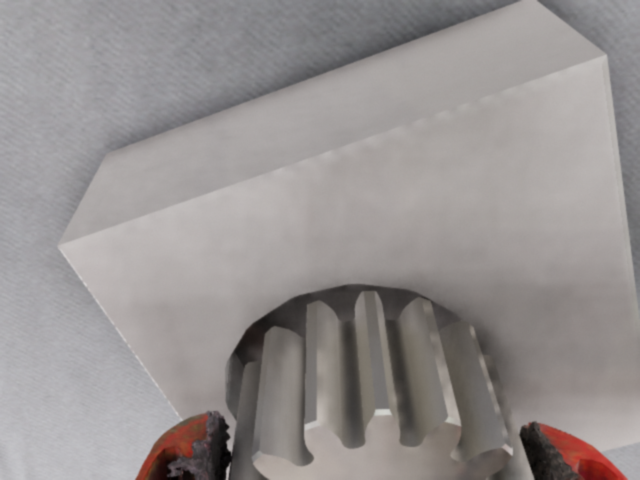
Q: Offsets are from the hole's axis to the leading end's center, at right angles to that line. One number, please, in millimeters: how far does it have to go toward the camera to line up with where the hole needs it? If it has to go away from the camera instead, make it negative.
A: -4 mm
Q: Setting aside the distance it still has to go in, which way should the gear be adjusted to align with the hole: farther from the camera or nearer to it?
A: Farther
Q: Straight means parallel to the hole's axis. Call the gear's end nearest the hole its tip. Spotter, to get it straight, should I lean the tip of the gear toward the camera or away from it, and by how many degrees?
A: Toward the camera, 2°
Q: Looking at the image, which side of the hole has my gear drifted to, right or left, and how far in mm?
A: Right, 2 mm
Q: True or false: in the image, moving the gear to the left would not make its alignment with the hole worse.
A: True
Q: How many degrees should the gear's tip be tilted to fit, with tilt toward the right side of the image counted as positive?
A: -2°
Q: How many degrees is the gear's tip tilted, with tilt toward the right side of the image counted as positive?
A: 2°
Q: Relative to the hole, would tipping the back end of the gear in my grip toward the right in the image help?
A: Yes
